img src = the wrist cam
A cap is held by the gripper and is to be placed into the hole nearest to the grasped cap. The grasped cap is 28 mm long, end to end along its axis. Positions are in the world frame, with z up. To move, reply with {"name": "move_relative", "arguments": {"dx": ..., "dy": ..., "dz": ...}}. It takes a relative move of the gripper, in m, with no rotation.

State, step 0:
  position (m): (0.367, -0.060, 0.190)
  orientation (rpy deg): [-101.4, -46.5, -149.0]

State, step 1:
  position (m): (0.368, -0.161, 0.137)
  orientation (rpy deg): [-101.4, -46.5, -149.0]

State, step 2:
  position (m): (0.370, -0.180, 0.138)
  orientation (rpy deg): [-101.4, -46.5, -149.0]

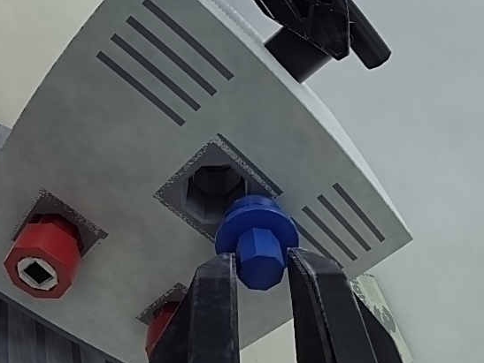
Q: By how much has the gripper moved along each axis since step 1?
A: (0.002, -0.019, 0.001)
